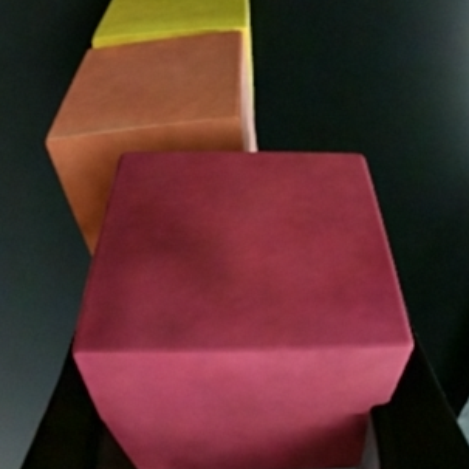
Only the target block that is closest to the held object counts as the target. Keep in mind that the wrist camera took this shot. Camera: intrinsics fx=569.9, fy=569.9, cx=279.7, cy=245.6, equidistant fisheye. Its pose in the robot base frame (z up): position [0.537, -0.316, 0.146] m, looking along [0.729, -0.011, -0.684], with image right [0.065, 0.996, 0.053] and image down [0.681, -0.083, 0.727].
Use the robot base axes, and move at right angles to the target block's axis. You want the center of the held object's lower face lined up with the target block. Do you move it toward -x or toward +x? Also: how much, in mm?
2.1 mm +x

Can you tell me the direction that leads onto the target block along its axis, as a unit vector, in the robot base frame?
[0.00, 0.00, -1.00]

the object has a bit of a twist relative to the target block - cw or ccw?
cw

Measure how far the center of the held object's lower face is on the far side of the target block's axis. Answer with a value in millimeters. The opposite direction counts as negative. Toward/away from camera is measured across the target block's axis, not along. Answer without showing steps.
-5.5

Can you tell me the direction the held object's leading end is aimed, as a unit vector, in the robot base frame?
[0.01, 0.01, -1.00]

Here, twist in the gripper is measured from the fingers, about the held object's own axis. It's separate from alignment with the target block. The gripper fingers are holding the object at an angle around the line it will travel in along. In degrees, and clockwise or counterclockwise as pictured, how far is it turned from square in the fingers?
7 degrees, clockwise

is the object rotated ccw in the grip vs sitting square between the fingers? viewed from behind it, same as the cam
no

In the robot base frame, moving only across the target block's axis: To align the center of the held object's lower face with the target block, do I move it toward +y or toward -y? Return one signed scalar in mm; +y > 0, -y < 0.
-15.6

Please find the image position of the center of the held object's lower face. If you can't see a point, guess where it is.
(240, 233)

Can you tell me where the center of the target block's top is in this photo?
(158, 205)

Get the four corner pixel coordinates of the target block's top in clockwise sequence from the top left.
(41, 140), (241, 116), (261, 261), (97, 274)

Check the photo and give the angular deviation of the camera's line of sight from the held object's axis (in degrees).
45

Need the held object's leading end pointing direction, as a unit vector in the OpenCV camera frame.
[-0.05, -0.72, 0.69]

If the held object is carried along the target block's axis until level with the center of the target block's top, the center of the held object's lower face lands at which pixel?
(240, 189)
